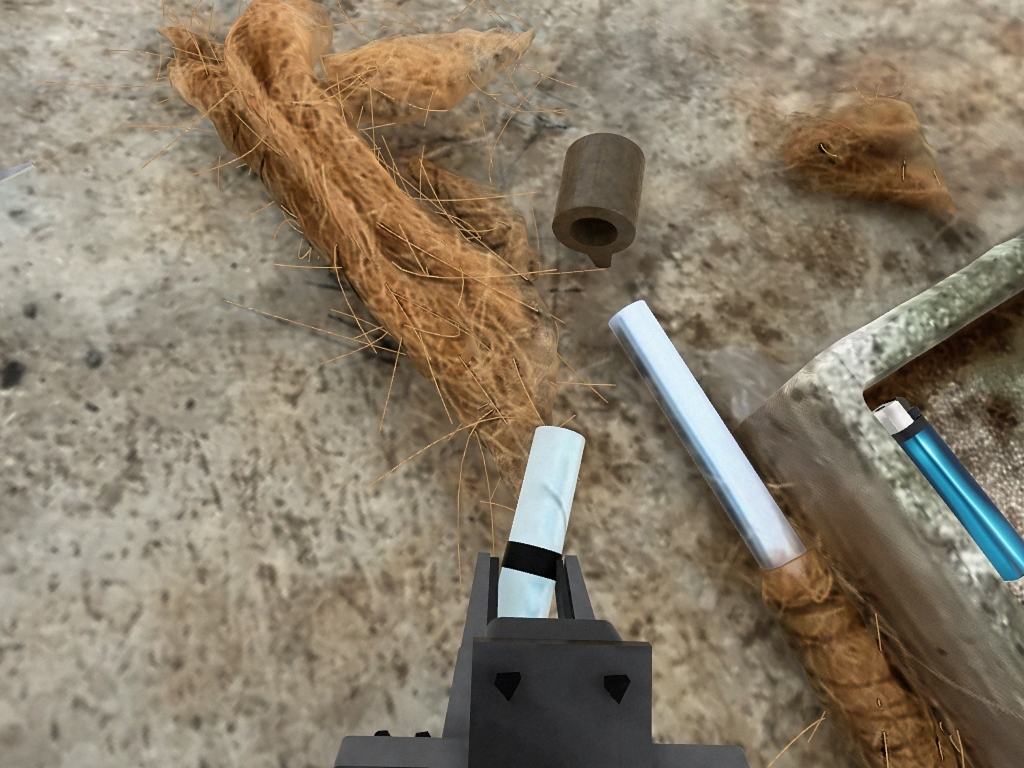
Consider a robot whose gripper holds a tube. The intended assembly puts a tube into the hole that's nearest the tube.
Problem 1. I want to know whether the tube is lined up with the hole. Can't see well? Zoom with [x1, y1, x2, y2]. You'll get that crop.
[300, 0, 900, 600]
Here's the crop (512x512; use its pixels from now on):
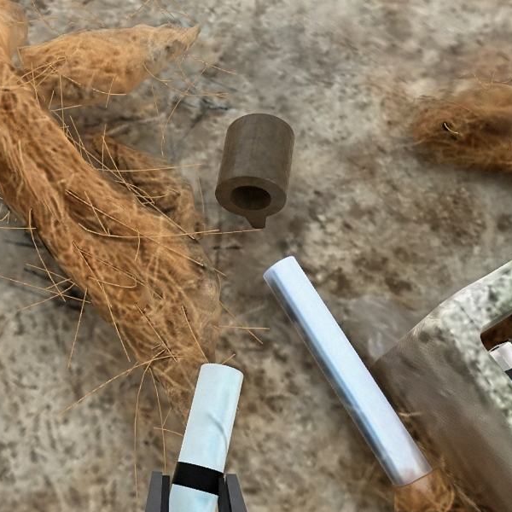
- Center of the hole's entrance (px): (250, 198)
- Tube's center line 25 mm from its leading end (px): (209, 426)
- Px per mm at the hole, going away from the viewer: 1.2
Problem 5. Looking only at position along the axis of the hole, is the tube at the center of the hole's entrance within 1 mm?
No
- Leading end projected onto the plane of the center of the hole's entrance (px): (251, 193)
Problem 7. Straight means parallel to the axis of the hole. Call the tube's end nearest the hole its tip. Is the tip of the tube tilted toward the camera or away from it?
away
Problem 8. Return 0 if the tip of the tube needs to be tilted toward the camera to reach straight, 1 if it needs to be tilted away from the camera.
0
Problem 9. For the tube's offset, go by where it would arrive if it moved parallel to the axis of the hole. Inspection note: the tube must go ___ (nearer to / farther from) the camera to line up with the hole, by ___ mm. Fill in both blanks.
Farther from, 3.9 mm
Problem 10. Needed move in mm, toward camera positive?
-3.9 mm
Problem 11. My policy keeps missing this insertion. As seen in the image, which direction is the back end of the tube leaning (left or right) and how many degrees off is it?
Left, 3.3 degrees
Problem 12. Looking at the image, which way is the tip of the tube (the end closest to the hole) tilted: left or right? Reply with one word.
right
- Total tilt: 4.3 degrees
